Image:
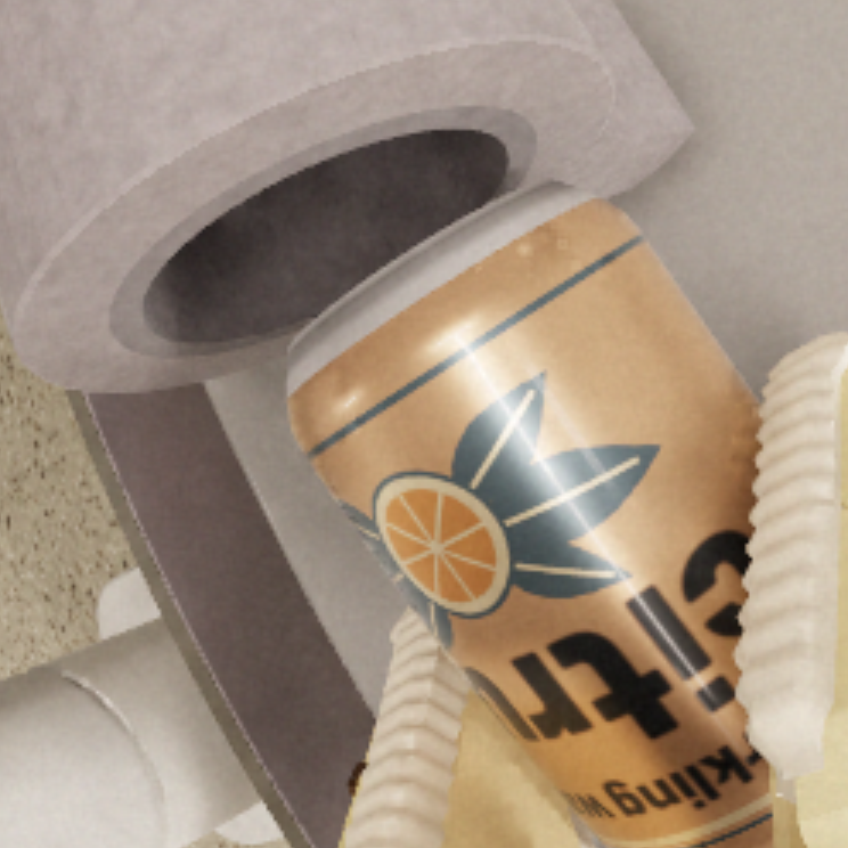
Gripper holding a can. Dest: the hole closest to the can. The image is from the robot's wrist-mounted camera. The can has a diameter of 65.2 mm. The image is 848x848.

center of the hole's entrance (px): (331, 247)
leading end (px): (422, 266)
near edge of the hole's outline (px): (287, 176)
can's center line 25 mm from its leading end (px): (508, 395)
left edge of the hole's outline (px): (155, 335)
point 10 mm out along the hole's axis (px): (357, 300)
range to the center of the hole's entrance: 16.4 cm
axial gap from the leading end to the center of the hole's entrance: 9.3 mm
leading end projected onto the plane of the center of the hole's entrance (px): (397, 218)
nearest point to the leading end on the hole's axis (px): (355, 296)
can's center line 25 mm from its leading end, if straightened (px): (495, 401)
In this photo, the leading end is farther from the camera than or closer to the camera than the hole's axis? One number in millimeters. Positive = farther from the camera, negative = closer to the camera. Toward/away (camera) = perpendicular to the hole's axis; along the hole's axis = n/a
2.0
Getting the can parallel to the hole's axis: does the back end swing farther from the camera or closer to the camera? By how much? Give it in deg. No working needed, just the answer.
9° closer
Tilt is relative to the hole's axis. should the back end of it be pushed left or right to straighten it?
left
